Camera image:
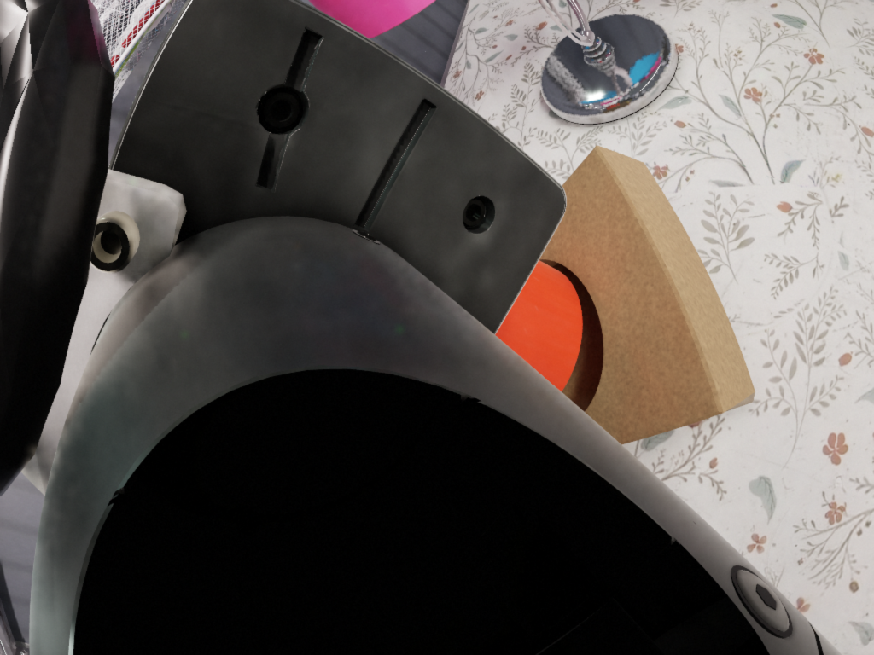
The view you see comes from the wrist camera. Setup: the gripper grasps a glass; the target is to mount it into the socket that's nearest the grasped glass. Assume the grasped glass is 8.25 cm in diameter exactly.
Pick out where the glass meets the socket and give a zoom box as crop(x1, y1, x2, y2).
crop(360, 240, 670, 550)
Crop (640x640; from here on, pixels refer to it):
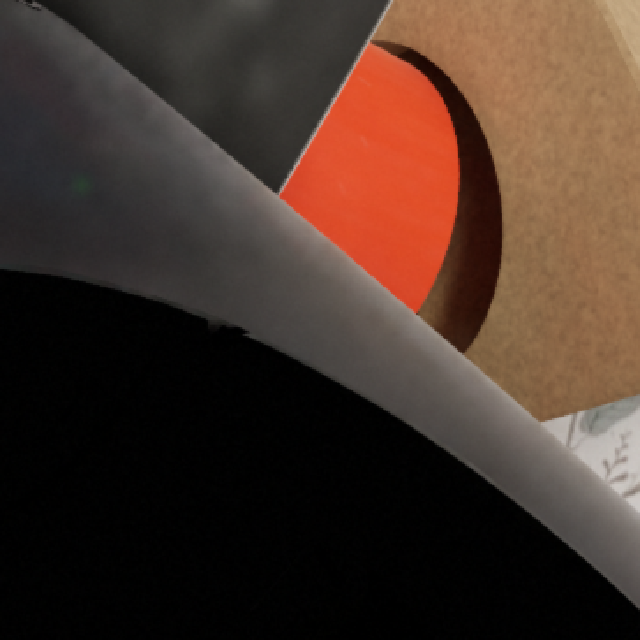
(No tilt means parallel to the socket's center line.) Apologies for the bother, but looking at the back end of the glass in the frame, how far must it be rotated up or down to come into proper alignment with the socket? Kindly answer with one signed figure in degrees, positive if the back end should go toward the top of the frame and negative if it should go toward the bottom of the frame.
-22°
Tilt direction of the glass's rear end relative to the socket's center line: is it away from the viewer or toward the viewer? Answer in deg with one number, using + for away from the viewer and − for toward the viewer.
-7
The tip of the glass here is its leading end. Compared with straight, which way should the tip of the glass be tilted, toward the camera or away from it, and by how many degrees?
Toward the camera, 7°
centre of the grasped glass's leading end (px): (319,218)
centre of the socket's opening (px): (371,215)
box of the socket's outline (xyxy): [276, 40, 502, 386]
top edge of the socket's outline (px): (348,46)
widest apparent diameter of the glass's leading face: 355 px
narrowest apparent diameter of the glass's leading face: 227 px
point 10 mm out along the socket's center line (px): (339,219)
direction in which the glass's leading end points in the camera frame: [0.83, 0.31, 0.46]
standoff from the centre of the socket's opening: 16 mm
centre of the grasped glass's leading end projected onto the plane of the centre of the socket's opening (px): (371,212)
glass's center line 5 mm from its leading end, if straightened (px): (302,220)
